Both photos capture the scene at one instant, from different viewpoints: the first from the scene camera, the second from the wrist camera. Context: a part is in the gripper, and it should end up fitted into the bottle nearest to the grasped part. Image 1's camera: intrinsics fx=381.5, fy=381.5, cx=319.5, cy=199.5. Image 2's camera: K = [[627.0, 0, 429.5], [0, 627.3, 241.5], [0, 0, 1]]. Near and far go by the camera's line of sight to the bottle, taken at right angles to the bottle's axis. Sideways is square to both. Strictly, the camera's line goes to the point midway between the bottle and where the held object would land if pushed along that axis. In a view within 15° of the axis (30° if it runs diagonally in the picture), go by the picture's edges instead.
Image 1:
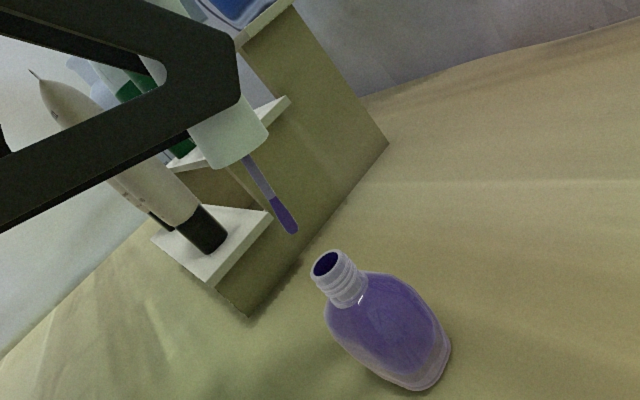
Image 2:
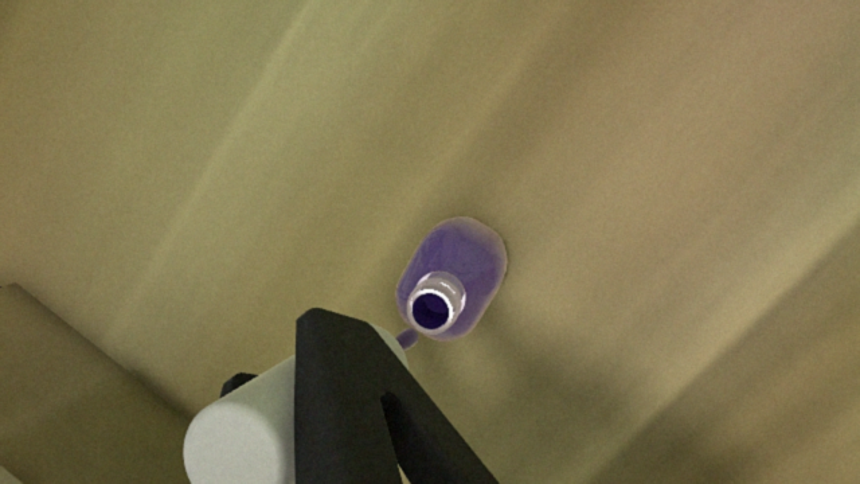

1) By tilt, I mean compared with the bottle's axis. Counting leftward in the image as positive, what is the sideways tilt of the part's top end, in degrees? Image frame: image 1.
-9°
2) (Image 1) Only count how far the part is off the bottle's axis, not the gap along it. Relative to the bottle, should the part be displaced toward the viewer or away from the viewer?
Toward the viewer
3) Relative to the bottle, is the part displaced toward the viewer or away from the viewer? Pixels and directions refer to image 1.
Away from the viewer
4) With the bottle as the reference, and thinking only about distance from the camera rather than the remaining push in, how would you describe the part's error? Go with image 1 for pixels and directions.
Further from the camera than the target
